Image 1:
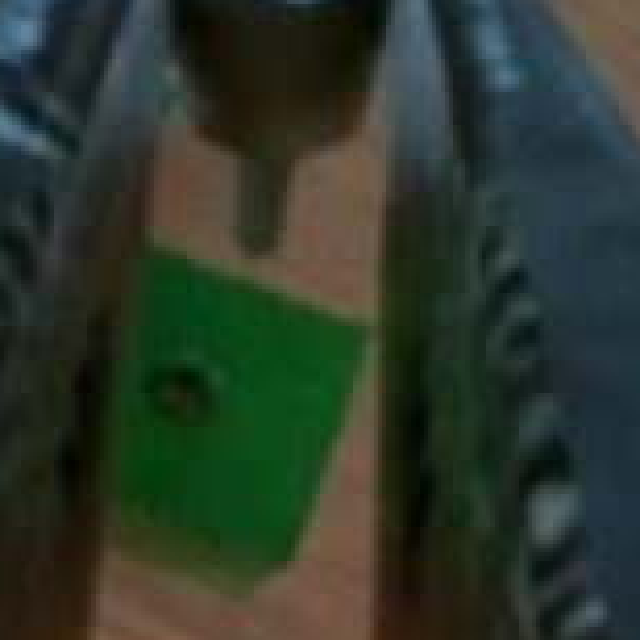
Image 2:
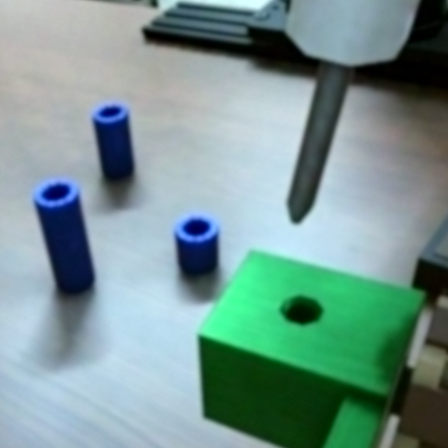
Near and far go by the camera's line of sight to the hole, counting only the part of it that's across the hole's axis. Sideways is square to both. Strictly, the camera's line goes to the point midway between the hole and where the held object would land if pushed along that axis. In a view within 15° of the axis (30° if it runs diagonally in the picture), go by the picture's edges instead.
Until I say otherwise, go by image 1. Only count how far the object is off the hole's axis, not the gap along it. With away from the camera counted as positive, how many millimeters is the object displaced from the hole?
6 mm

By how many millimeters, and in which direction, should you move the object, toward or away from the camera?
6 mm toward the camera

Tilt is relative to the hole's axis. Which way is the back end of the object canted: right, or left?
It's canted left.

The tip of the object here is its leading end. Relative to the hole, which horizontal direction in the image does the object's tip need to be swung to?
Left

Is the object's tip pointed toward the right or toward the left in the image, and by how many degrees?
Toward the right, 8°
